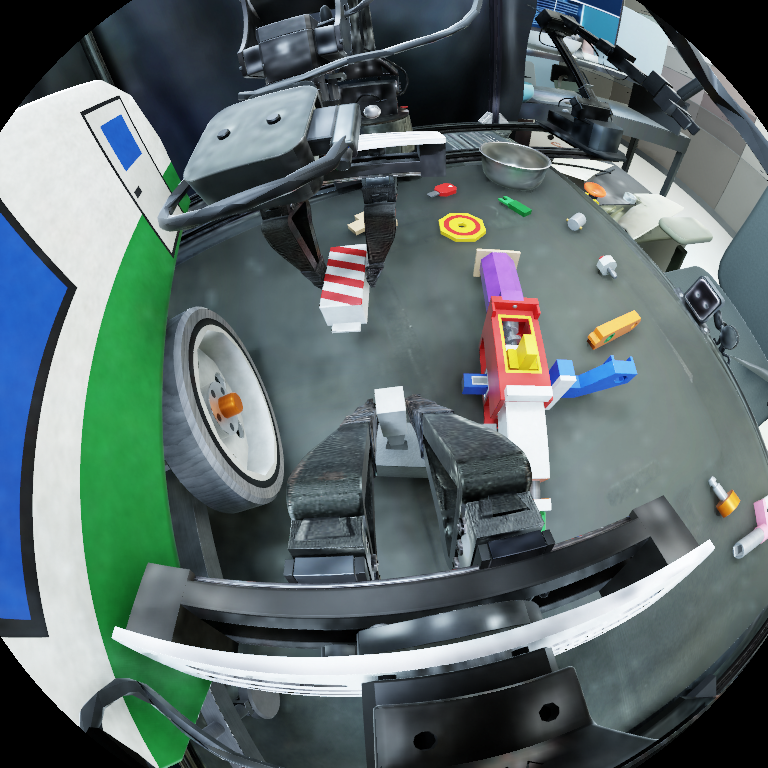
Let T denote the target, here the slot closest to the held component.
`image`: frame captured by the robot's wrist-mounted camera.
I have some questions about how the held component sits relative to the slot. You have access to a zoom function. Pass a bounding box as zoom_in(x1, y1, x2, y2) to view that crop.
zoom_in(340, 400, 440, 500)
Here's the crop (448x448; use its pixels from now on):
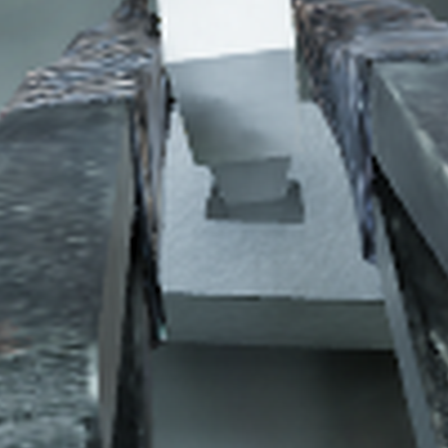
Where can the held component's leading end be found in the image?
(254, 188)
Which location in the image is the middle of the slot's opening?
(255, 200)
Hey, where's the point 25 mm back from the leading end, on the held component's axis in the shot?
(245, 132)
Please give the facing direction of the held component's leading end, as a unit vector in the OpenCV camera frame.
[0.08, 0.45, 0.89]
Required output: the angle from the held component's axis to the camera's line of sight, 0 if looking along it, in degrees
17
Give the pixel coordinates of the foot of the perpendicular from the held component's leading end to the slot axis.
(248, 177)
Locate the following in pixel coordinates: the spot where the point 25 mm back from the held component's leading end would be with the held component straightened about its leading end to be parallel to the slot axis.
(240, 133)
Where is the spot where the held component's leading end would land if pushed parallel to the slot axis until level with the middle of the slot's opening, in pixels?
(260, 211)
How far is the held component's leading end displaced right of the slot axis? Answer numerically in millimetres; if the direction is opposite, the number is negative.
0.3
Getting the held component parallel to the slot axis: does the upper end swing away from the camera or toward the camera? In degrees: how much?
0 degrees
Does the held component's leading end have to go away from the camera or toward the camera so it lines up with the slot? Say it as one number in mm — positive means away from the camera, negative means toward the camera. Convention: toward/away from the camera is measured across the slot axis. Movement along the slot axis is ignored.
1.8
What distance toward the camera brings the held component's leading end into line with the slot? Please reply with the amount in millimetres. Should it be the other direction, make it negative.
-1.8
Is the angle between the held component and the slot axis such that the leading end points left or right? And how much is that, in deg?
1 degree left
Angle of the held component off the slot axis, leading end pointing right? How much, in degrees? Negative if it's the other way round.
-1
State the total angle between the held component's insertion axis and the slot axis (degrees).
1
